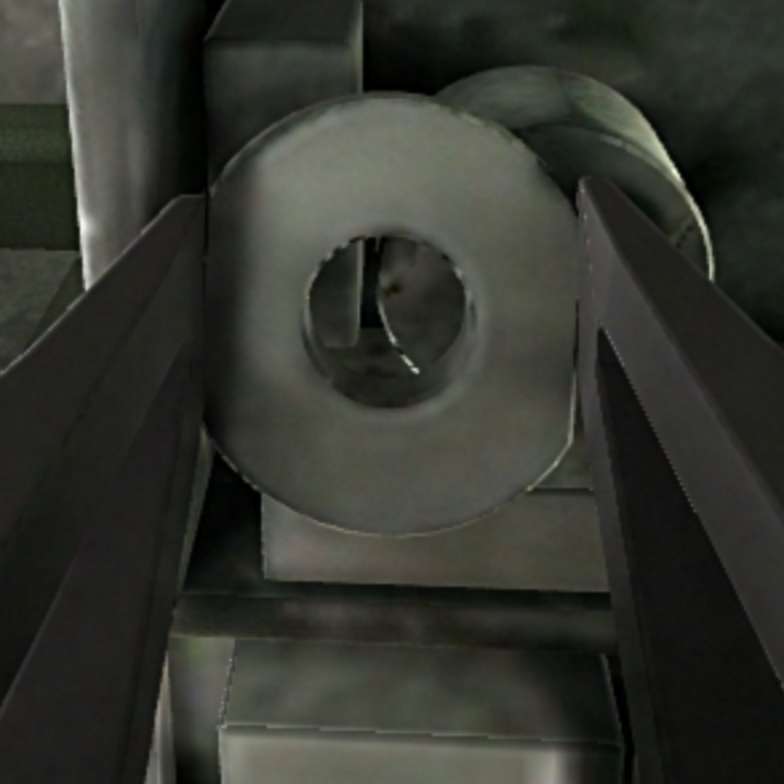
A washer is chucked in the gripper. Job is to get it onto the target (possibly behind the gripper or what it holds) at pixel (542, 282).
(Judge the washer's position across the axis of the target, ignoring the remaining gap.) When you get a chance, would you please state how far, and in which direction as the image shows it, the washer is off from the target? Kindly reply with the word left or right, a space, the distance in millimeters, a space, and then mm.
left 18.0 mm
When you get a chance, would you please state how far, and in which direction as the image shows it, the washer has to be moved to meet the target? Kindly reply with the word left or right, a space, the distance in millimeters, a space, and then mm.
right 18.0 mm
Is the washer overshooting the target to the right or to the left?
left
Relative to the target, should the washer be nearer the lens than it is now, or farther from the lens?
Farther
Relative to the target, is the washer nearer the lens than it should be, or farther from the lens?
Nearer
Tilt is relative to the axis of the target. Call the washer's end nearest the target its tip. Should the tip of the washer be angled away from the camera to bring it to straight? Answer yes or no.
no
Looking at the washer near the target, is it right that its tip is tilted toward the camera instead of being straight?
No
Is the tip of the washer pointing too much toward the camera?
No
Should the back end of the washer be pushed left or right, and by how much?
Left, 2°
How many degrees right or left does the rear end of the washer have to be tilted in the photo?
2° left.
